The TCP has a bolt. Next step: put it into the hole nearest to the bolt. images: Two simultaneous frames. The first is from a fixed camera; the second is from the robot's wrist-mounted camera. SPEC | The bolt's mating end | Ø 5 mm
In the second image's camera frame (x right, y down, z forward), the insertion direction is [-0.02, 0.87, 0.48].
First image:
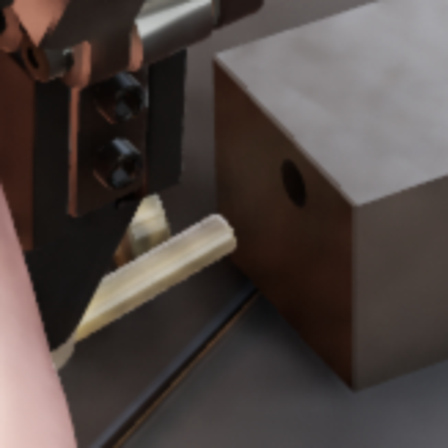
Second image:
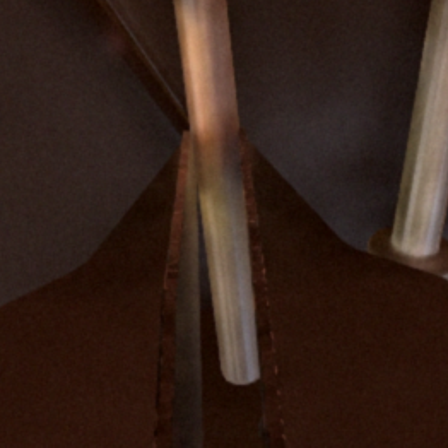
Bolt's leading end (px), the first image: (225, 231)
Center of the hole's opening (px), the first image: (293, 183)
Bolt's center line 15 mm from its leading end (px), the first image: (123, 290)
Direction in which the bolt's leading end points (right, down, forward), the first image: [0.80, -0.47, 0.38]
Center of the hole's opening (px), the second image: (282, 430)
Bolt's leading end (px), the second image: (243, 371)
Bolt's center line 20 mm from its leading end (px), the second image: (225, 222)
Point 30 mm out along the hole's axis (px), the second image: (303, 242)
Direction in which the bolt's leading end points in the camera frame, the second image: [0.12, 0.92, 0.37]
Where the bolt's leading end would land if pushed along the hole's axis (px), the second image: (238, 445)
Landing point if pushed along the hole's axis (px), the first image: (318, 199)
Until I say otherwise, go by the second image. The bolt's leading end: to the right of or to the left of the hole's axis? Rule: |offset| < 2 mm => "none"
Left
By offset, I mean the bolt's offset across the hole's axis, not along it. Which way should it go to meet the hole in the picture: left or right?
Right
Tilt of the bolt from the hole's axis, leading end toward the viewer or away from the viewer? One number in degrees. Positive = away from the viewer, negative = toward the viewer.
-6
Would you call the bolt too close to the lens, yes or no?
Yes
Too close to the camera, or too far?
Too close.
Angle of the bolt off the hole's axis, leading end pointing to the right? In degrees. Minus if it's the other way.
9
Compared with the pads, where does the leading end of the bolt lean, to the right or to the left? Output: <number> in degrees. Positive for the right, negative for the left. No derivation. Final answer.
1
